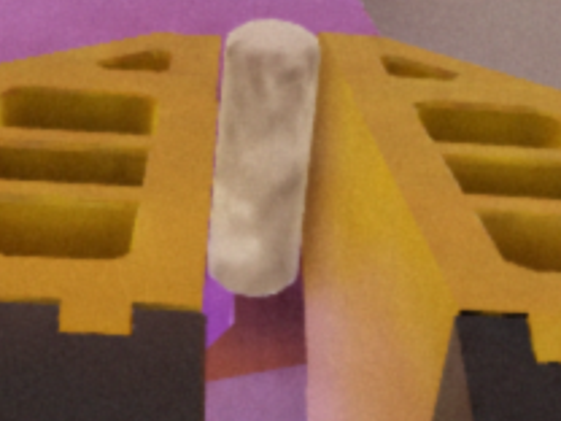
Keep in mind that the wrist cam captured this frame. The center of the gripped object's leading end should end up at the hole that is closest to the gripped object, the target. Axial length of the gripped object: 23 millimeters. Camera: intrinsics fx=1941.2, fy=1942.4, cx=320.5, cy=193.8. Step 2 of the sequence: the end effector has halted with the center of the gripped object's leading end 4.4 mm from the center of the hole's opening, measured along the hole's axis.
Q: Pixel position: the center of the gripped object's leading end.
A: (251, 278)
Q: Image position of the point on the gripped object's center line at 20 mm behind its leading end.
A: (271, 67)
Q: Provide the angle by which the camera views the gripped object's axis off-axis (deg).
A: 58°
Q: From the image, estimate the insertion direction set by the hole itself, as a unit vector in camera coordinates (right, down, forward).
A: [-0.10, 0.75, 0.66]
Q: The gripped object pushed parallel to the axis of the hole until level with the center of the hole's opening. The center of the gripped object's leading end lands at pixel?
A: (247, 314)
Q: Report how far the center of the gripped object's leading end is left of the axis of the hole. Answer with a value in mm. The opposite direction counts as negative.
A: -7
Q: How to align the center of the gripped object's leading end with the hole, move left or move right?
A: Left
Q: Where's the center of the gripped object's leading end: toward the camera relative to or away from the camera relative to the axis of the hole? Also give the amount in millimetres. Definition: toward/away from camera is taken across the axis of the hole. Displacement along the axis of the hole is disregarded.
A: 0 mm
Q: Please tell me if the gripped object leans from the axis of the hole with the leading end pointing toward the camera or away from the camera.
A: Toward
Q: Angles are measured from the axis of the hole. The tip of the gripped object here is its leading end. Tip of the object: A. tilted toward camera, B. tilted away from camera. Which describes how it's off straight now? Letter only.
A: A
